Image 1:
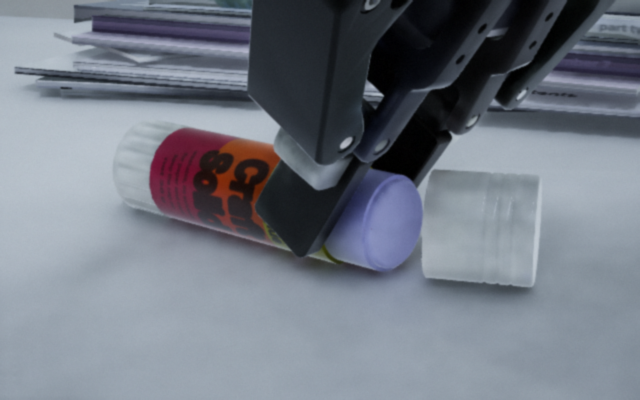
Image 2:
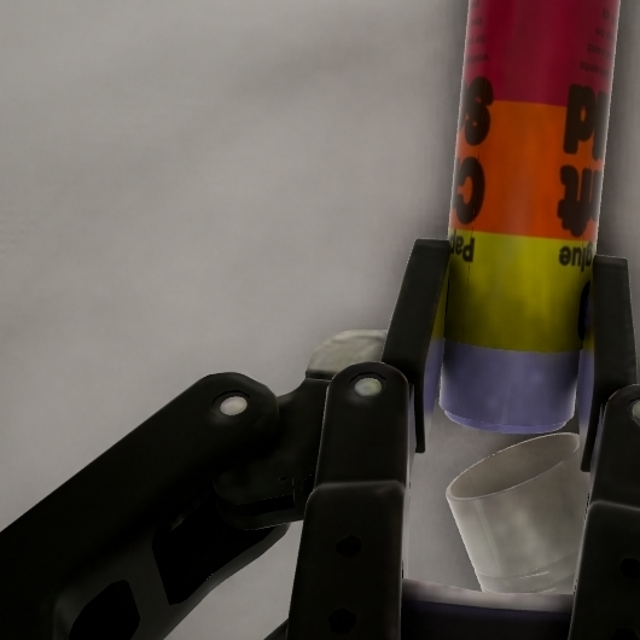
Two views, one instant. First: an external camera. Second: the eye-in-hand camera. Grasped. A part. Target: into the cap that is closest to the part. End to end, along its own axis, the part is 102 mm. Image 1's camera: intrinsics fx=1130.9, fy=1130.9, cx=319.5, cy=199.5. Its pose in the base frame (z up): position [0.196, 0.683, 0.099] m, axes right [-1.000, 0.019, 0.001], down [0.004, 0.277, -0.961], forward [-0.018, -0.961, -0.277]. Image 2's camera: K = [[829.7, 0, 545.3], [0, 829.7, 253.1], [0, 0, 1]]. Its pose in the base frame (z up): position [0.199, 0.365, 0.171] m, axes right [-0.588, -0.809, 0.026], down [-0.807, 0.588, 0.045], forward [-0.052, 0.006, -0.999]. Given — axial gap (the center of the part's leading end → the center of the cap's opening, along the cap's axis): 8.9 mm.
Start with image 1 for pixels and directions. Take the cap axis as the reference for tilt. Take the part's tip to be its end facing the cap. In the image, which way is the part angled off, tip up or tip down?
Tip down
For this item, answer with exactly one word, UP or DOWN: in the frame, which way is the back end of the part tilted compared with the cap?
UP
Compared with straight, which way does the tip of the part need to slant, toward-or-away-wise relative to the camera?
Away from the camera
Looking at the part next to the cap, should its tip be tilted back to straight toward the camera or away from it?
Its tip should be tilted back away from the camera.
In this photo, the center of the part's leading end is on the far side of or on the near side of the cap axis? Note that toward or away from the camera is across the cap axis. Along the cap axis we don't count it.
far side
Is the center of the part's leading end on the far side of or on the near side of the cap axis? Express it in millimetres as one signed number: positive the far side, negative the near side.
2
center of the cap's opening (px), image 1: (429, 223)
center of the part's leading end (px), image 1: (398, 224)
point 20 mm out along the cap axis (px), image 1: (356, 217)
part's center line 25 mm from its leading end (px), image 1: (327, 207)
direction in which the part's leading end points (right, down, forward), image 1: [0.76, 0.18, -0.62]
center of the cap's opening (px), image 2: (514, 464)
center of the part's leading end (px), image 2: (505, 418)
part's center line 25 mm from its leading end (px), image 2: (517, 293)
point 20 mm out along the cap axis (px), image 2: (477, 370)
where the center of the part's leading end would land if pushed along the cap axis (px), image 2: (521, 459)
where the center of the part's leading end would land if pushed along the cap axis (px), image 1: (430, 227)
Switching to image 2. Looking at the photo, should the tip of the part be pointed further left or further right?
It should be pointed further right.
